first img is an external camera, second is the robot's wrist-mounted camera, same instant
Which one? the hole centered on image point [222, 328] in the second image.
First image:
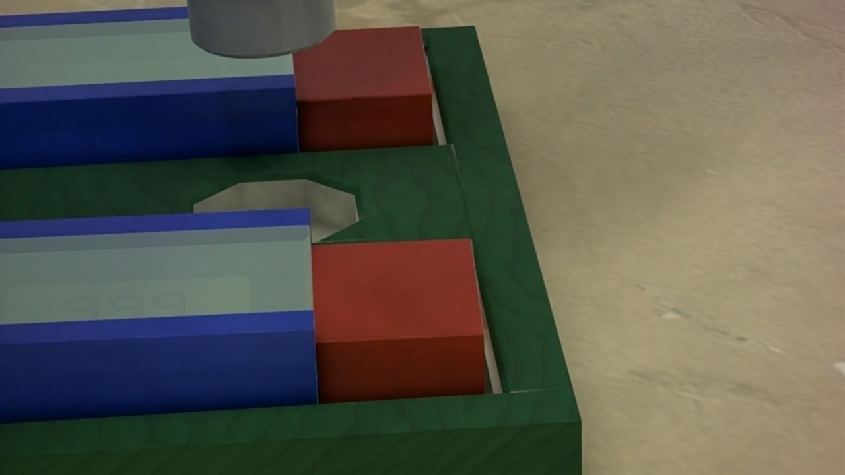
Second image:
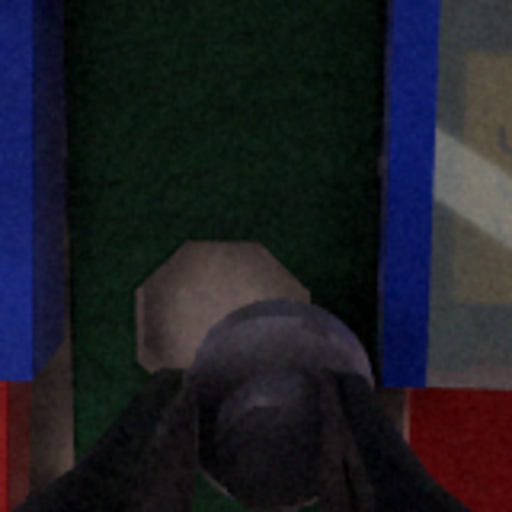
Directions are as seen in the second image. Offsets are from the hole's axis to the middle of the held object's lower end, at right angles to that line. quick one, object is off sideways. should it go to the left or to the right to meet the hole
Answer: to the left
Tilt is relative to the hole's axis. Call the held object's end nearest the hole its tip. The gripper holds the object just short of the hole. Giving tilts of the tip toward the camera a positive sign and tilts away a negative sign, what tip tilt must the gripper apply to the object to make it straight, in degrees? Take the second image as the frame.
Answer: +3°
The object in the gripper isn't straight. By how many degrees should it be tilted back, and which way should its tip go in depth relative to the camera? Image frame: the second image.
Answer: 3°, tip toward the camera
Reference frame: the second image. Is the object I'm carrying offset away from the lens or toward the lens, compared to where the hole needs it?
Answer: It's offset toward the lens.
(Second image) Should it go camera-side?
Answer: No.
